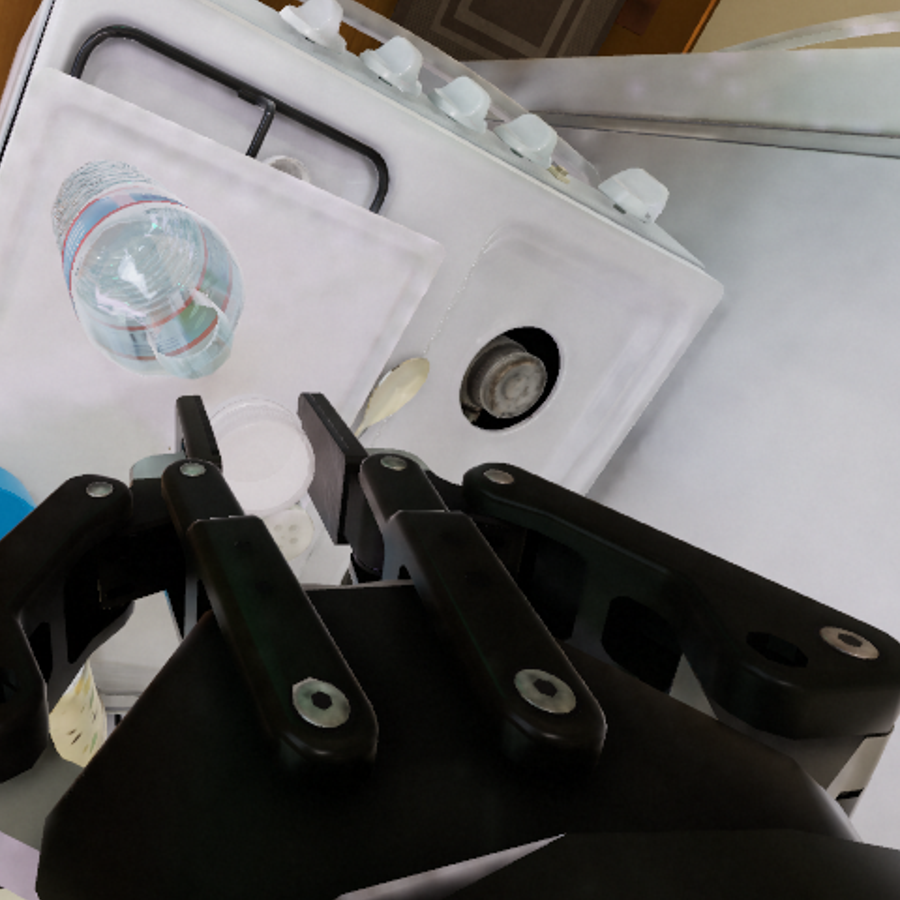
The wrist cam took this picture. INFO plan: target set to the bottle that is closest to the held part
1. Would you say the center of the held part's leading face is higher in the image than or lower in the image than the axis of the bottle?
lower

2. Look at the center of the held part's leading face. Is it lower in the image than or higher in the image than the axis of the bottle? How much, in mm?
lower, 14.1 mm

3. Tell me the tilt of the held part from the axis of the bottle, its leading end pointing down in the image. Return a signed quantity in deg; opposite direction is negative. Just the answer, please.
+4.0

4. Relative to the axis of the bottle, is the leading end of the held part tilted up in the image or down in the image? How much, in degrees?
down, 4.0°

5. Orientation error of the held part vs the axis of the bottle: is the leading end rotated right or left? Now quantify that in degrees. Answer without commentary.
right, 9.7°

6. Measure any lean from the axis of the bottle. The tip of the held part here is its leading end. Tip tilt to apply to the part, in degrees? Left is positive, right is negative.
+9.7°
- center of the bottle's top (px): x=195, y=343
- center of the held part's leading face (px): x=249, y=442
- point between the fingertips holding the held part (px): x=247, y=427
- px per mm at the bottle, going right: 3.2
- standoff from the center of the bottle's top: 35.5 mm
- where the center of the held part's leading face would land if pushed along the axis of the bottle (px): x=210, y=383
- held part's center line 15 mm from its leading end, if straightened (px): x=271, y=474
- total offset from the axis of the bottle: 15.0 mm
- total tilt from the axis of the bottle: 10.5°
